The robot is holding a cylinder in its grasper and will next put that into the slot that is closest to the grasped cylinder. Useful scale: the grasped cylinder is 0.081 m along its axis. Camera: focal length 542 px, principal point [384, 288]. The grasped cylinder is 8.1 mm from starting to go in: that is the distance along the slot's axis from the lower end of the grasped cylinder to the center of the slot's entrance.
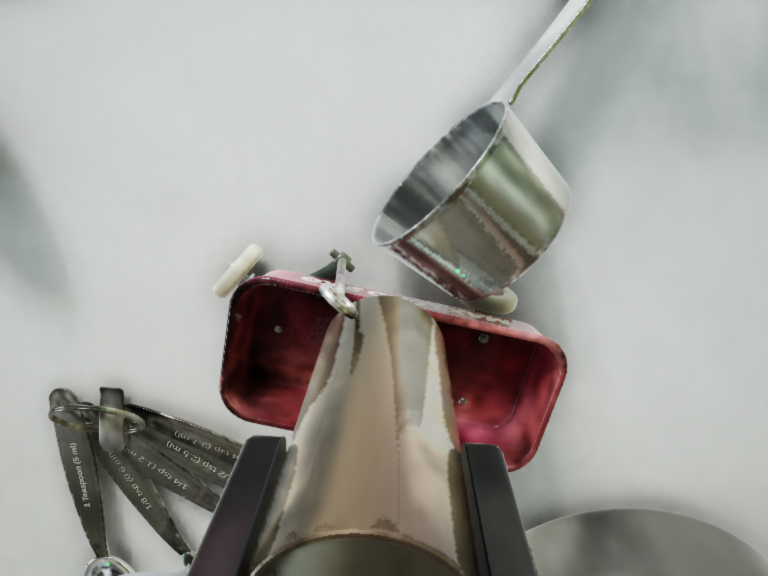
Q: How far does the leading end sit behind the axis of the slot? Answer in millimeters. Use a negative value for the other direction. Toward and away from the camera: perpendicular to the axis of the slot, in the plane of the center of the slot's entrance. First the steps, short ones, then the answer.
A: Leading end at [384, 351], slot at [389, 382]
Gap along the axis ≈ 8.1 mm
Pushed straight in, it lands at [385, 338]
Its miss has a component of 43.7 px toward the viewer
Scale that way ≈ 3.07 px/mm
Offset = 43.7 / 3.07 = 14.2 mm
Final answer: -14.2
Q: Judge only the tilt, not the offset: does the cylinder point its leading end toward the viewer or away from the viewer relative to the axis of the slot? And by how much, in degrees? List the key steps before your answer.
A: If it were straight, the cylinder would be seen about 28° from end-on
It's seen about 27° from end-on
Its rear end leans 28 - 27 = 1° toward the viewer, so its leading end points away from the viewer
Final answer: 1° away
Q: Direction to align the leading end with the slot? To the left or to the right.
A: Right
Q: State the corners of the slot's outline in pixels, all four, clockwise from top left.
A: [239, 277], [570, 350], [522, 474], [221, 411]
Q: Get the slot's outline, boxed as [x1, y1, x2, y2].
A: [221, 277, 570, 474]
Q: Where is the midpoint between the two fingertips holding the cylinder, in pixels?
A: [372, 482]
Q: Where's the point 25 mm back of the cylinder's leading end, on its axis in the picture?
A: [379, 400]
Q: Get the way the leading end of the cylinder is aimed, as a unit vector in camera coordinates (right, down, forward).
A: [0.04, -0.34, 0.94]
